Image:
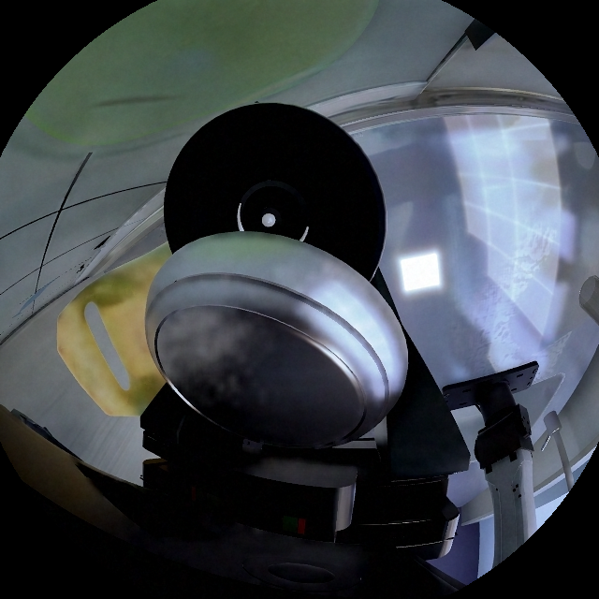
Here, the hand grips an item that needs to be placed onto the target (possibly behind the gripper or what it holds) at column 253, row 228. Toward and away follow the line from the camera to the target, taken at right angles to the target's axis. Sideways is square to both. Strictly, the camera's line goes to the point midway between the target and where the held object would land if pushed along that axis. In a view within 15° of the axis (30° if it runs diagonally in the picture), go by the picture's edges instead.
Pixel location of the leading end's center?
[262, 369]

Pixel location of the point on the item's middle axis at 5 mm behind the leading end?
[255, 385]

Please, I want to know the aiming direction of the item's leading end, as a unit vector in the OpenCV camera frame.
[0.20, -0.51, 0.84]

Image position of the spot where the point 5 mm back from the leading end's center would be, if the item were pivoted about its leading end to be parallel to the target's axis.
[254, 385]

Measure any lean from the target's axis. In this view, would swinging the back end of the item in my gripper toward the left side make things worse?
No

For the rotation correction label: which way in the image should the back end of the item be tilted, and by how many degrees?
Left, 2°

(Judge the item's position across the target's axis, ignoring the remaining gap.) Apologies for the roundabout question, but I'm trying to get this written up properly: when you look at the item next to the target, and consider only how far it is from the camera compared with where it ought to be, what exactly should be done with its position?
Move it closer to the camera

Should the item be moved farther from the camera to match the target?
No

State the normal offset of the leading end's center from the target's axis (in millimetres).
28.2 mm
